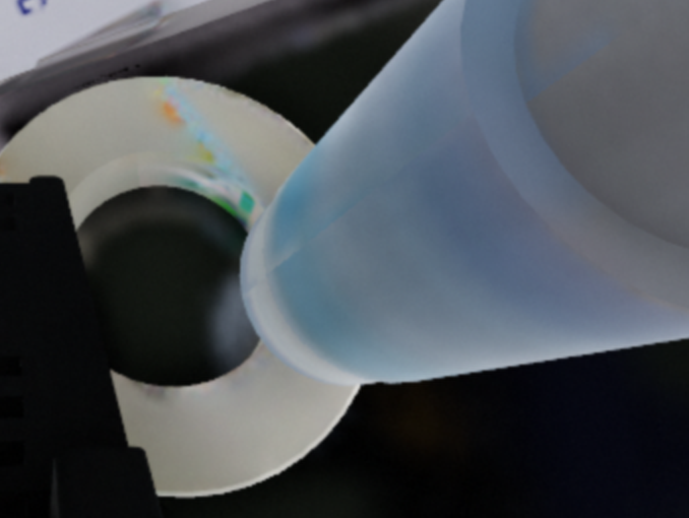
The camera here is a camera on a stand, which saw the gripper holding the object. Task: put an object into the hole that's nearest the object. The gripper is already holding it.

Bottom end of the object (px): [335, 280]
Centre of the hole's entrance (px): [164, 262]
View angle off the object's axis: 17.8 deg
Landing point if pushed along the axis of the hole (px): [328, 286]

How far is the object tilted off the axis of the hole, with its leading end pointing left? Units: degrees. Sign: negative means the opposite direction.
4.8

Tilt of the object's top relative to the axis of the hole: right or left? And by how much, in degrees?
Right, 4.8 deg

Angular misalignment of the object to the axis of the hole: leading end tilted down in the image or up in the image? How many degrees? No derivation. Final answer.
Up, 1.6 deg

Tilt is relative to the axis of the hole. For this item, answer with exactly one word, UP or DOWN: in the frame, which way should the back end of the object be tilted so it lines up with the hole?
UP

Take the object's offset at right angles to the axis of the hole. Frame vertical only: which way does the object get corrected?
Toward the top
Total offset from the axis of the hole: 1.9 cm
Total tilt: 5.1 deg
